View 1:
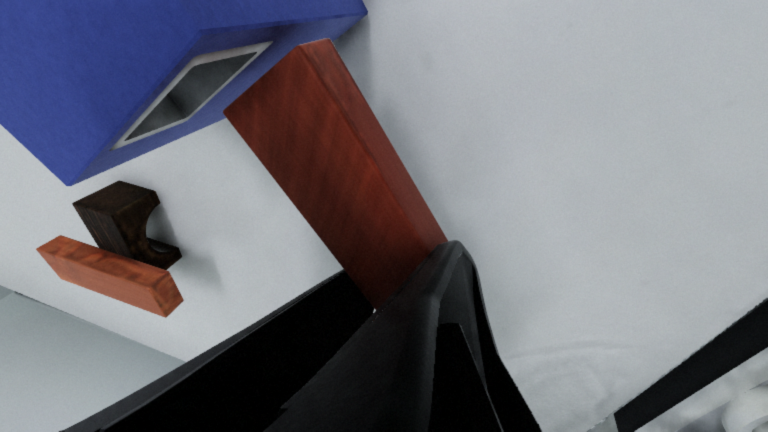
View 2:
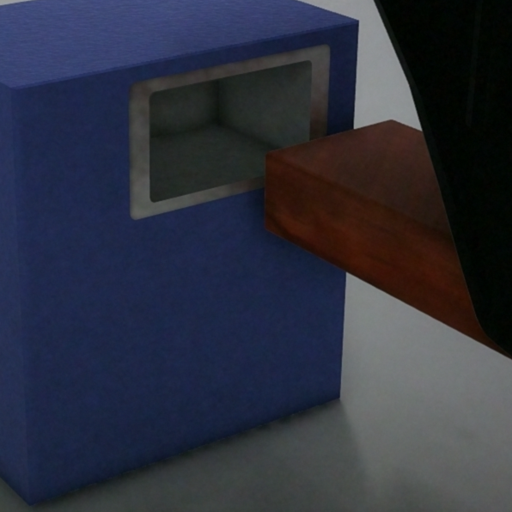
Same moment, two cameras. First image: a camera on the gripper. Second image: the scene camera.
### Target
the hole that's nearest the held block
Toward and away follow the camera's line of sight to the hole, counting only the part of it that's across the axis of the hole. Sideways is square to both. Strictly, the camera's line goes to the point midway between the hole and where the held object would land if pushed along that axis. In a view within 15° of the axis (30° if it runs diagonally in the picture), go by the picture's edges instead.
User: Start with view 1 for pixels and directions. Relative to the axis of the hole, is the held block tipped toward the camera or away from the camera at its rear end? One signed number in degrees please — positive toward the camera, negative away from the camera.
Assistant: 0
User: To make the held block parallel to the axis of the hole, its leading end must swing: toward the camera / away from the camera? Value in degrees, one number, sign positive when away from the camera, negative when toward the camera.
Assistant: 0
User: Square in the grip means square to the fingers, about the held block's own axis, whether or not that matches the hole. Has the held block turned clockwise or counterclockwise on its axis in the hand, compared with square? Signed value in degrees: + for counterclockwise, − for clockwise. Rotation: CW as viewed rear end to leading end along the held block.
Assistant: +1
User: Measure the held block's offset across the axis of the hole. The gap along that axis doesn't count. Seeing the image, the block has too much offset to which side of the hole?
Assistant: The right
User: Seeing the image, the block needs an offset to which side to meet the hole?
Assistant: The left
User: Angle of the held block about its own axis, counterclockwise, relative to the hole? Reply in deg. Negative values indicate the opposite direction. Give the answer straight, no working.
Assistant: +1
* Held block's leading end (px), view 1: (273, 74)
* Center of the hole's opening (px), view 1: (189, 97)
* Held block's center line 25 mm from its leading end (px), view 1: (333, 162)
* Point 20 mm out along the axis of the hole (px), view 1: (246, 168)
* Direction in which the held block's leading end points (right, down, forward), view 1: [-0.51, -0.78, -0.36]
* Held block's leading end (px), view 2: (328, 172)
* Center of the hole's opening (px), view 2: (232, 130)
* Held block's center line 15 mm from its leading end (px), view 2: (384, 198)
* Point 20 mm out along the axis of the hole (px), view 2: (305, 163)
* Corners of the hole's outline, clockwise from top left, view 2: (148, 92), (312, 59), (308, 164), (149, 203)
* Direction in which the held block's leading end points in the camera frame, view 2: [-0.53, -0.33, 0.78]
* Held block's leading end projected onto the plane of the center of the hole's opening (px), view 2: (307, 163)
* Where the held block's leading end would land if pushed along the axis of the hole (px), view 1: (257, 51)
